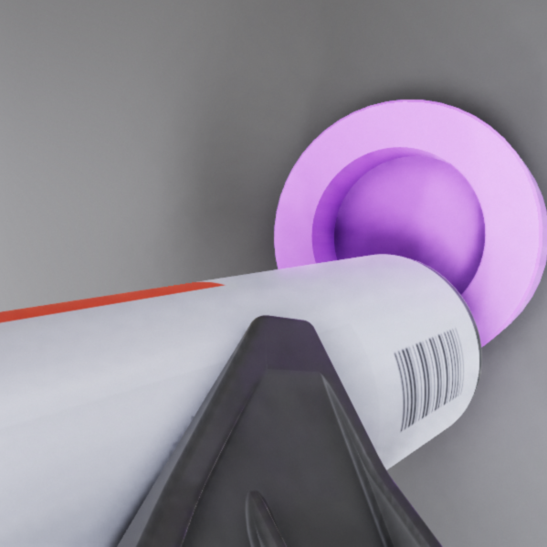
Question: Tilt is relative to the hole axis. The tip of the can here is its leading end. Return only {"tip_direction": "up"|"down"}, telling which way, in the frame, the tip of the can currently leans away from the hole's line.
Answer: {"tip_direction": "up"}
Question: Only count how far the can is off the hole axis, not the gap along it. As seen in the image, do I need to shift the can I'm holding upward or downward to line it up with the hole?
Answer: upward
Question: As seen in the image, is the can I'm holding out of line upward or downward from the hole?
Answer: downward
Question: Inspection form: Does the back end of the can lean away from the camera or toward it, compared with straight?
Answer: The back end leans 13° away from the camera.
